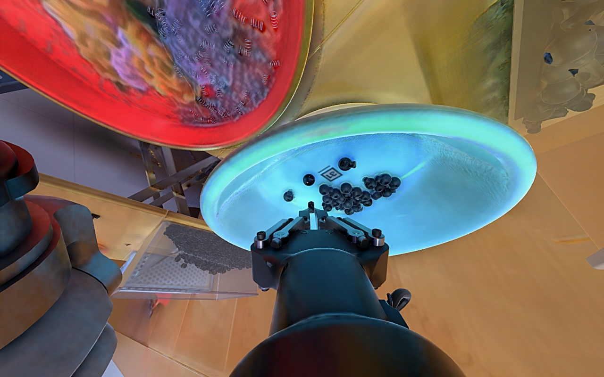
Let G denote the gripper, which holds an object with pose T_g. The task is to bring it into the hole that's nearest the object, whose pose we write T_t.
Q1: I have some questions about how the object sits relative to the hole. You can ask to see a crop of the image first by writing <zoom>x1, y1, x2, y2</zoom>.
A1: <zoom>260, 160, 360, 260</zoom>
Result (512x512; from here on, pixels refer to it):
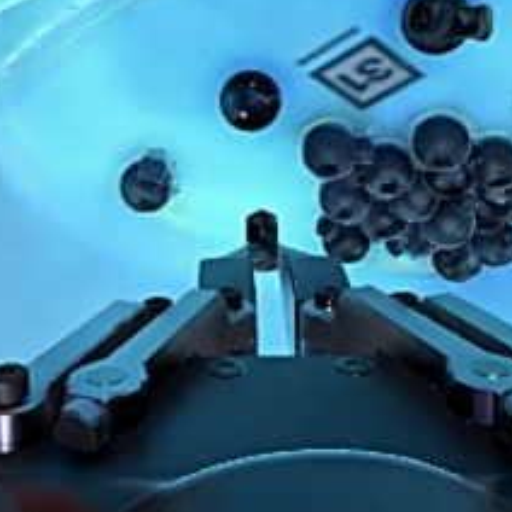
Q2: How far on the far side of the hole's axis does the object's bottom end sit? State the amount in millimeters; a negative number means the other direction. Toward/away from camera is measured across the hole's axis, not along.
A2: -2
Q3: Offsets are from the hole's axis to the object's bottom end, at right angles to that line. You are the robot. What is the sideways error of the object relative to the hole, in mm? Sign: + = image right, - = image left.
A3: +2 mm
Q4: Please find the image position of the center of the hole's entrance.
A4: (251, 120)
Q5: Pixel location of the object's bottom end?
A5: (261, 211)
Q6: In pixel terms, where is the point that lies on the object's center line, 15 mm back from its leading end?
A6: (263, 263)
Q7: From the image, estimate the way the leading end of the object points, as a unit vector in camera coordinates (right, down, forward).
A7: [-0.02, -0.85, 0.52]
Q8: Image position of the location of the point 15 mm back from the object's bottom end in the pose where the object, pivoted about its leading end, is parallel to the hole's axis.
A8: (263, 262)
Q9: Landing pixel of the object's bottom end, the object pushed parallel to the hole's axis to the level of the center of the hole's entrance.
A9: (257, 116)
